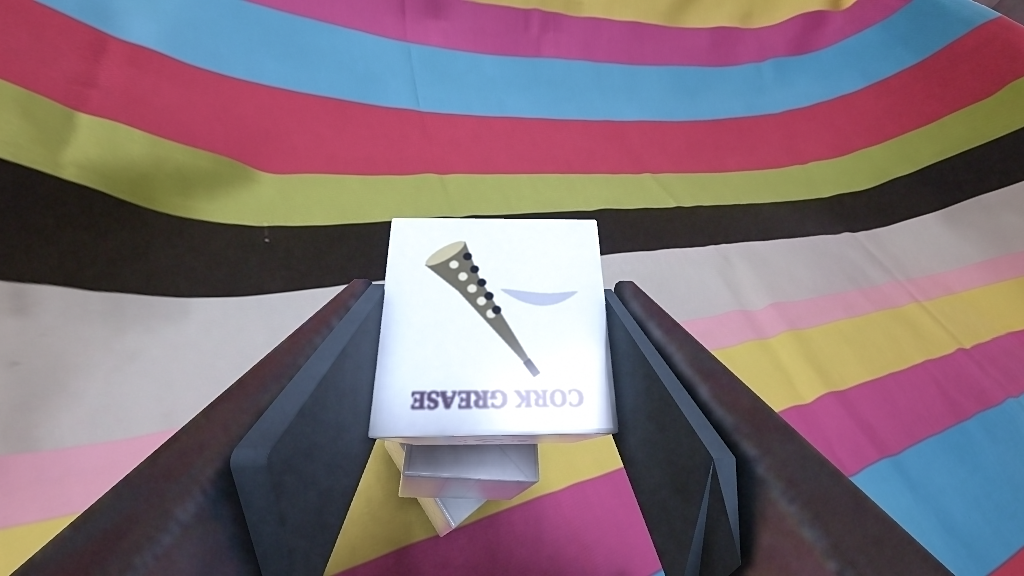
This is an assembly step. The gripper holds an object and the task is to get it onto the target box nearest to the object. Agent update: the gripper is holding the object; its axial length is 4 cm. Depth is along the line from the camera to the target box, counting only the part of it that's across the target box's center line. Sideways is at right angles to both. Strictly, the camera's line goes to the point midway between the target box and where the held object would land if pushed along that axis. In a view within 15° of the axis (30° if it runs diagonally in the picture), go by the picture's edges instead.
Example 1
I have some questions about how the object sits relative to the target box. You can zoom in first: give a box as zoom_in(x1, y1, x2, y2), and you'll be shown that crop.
zoom_in(300, 220, 650, 570)
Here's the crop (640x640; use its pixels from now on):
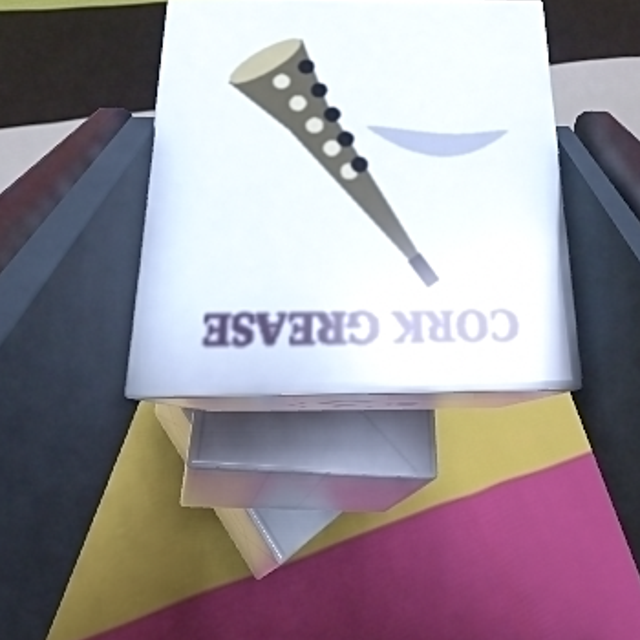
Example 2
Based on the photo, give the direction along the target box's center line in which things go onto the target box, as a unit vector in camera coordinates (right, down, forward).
[-0.26, 0.57, 0.78]
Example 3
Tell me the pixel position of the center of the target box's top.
(323, 332)
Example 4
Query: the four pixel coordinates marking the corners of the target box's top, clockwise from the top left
(221, 205), (428, 230), (440, 480), (184, 469)
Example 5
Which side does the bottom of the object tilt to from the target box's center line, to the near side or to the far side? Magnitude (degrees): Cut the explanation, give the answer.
17° to the far side
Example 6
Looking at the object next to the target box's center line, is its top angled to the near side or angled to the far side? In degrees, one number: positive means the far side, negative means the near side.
-17
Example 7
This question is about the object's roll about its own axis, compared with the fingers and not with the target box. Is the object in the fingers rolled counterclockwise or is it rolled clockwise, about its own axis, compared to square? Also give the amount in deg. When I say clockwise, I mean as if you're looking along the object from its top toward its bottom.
0°
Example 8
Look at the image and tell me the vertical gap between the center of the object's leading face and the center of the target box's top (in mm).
27.7
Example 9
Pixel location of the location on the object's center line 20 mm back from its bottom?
(356, 225)
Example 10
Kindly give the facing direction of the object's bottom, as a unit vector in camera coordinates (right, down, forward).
[-0.04, 0.40, 0.92]
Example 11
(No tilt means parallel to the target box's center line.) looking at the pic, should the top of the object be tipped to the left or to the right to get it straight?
right
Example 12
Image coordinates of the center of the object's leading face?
(356, 263)
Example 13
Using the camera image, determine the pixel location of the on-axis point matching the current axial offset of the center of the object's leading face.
(361, 264)
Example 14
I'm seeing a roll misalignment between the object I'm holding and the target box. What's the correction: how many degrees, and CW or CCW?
2° CW
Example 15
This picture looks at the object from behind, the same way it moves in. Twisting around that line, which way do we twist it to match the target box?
Clockwise.
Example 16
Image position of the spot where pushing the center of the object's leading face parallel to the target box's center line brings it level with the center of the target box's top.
(319, 332)
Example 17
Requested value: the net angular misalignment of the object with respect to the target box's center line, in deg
18
